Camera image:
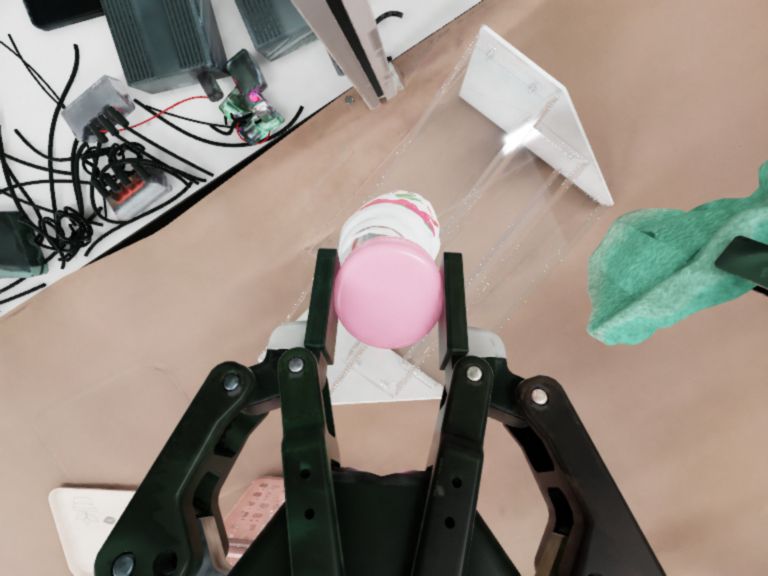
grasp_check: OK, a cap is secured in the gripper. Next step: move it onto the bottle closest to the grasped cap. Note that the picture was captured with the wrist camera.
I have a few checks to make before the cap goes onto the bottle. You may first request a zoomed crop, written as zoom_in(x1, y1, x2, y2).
zoom_in(260, 210, 480, 430)
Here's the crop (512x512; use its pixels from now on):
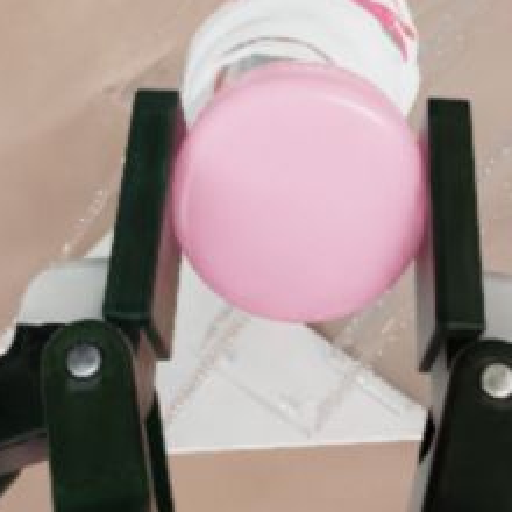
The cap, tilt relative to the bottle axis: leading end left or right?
left
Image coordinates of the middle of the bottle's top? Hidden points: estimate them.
(266, 134)
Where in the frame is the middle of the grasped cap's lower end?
(300, 179)
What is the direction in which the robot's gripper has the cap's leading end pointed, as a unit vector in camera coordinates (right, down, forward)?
[0.03, -0.26, 0.97]
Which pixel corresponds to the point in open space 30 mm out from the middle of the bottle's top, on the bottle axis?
(241, 169)
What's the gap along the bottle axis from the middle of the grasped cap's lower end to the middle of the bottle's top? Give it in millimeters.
Unclear when looking along the axis: about 16 to 34 mm. A side view would help.
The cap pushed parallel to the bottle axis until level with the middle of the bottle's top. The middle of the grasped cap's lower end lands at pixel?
(313, 147)
